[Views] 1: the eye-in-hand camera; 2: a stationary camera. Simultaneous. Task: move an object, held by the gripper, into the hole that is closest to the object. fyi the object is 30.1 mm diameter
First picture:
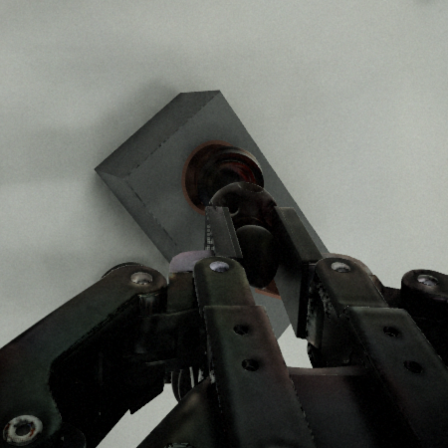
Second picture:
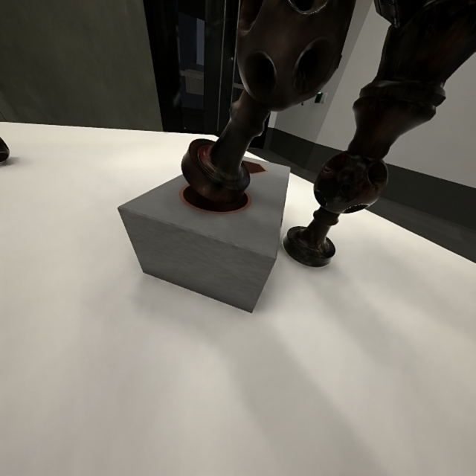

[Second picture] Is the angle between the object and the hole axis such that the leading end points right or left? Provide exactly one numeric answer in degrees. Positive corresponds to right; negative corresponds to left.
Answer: -22
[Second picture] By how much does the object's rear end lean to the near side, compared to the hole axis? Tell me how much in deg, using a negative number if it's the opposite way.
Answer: 17
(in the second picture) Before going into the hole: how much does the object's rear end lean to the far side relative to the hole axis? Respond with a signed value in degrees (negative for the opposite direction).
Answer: -17
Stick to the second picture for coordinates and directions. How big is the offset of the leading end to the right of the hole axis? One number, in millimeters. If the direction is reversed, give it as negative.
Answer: -2
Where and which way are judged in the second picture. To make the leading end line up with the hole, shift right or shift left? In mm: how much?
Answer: Right, 2 mm
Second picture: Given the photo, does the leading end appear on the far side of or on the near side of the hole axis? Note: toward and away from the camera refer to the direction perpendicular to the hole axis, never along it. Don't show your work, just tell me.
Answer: Far side
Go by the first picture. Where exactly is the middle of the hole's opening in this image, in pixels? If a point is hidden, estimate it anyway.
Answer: [215, 178]
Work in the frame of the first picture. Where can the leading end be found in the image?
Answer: [227, 178]
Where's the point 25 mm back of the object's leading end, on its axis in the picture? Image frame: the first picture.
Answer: [235, 198]
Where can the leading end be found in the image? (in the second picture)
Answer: [214, 178]
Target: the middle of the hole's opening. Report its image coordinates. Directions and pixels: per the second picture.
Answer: [216, 194]
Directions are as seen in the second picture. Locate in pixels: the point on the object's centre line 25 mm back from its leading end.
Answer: [243, 125]
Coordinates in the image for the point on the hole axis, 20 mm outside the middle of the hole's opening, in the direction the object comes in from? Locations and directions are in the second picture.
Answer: [219, 148]
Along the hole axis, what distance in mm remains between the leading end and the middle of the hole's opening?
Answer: 7 mm
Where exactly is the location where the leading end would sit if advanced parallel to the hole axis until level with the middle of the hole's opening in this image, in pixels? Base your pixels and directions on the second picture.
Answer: [213, 192]
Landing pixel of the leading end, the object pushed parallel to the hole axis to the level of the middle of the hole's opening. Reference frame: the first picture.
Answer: [219, 176]
